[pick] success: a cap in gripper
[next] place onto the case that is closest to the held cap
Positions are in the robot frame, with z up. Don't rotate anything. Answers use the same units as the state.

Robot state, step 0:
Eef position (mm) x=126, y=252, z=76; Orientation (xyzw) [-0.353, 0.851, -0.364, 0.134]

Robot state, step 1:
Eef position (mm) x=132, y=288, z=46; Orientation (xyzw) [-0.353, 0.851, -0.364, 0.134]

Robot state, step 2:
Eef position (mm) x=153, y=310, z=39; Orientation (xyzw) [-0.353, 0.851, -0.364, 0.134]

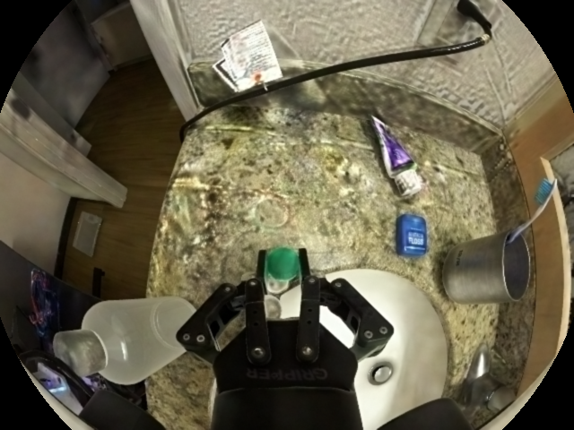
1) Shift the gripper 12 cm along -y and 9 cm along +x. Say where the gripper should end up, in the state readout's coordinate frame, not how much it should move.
x=243, y=190, z=39
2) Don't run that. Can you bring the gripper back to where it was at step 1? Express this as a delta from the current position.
x=-21, y=-22, z=7
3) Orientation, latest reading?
[-0.353, 0.851, -0.364, 0.134]
